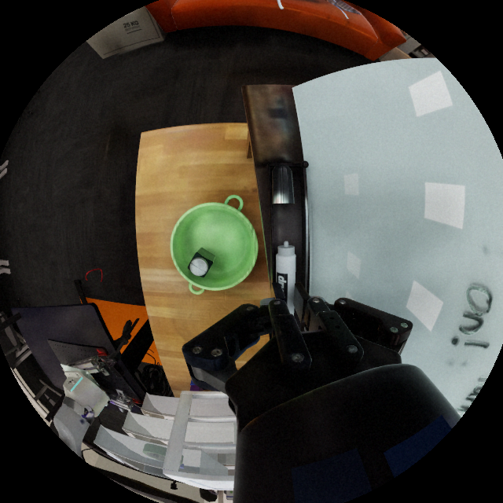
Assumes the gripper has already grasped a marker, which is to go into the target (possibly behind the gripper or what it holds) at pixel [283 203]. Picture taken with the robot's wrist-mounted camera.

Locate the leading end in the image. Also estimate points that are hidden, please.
(286, 240)

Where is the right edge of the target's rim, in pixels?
(292, 203)

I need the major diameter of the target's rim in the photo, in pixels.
19 px

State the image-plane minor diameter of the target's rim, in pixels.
1 px

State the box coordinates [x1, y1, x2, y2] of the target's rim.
[274, 203, 292, 204]

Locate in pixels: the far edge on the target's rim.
(283, 204)

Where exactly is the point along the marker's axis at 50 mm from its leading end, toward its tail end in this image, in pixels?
(285, 294)

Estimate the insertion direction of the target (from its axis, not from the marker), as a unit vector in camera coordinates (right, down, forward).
[-0.04, -0.98, -0.20]

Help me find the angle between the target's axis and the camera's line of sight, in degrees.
87.2°

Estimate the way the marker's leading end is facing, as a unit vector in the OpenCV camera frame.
[-0.05, -0.98, -0.21]

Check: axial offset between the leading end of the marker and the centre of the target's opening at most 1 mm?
No

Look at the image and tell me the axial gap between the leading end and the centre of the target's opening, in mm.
32 mm

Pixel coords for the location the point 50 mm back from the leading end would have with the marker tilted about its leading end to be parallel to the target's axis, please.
(285, 294)

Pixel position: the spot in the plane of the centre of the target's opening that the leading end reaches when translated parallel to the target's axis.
(285, 203)

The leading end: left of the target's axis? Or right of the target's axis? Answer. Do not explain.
Right

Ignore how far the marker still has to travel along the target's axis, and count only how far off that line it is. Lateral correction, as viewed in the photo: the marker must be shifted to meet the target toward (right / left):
Left
